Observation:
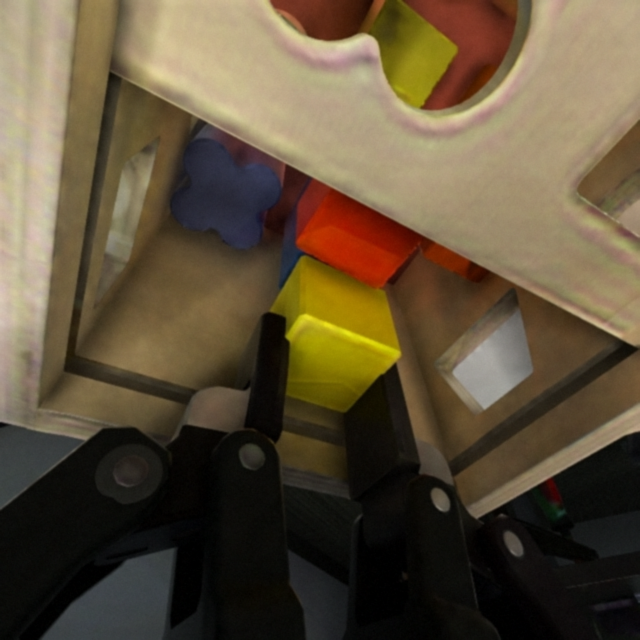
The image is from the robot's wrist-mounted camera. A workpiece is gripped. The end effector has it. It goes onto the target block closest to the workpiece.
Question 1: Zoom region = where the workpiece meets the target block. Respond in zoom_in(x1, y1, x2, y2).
zoom_in(180, 140, 450, 410)
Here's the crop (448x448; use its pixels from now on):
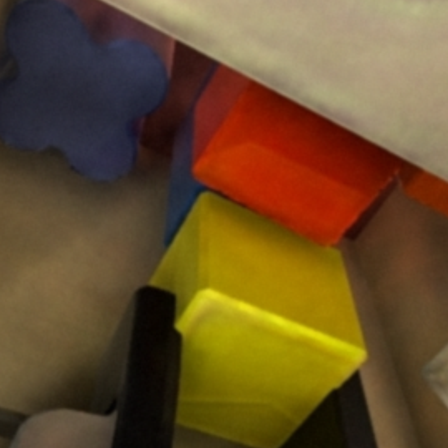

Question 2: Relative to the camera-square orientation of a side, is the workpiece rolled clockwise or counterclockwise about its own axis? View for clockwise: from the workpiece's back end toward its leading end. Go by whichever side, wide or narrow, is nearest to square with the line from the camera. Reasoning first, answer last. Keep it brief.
Across its leading end, its midline runs from (167, 247) to (302, 302)
Square to the camera, that would run from (161, 279) to (315, 272)
So it's rolled about 31° clockwise
=> clockwise

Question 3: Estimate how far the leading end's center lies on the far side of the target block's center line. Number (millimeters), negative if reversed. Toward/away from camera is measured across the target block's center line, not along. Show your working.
Leading end at (237, 276), target block at (248, 226)
Gap along the axis ≈ 21.4 mm
Pushed straight on, it lands at (234, 218)
Its miss has a component of 9.2 px closer to the camera
Scale that way ≈ 3.78 px/mm
Offset = 9.2 / 3.78 = 2.4 mm
=> -2.4

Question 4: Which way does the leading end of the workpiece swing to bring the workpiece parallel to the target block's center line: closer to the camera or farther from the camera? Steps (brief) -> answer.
If it were straight, the workpiece would be seen about 37° from end-on
It's seen about 39° from end-on
Its back end leans 39 - 37 = 2° farther from the camera, so its leading end points closer to the camera
=> farther

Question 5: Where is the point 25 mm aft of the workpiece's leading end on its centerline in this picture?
(242, 371)

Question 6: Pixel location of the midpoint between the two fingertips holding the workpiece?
(229, 353)

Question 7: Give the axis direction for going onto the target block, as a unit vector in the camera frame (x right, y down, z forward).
[-0.03, -0.63, 0.77]

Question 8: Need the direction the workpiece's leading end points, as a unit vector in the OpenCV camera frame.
[-0.02, -0.66, 0.75]

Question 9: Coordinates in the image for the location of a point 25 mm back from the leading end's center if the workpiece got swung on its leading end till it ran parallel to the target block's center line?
(243, 368)
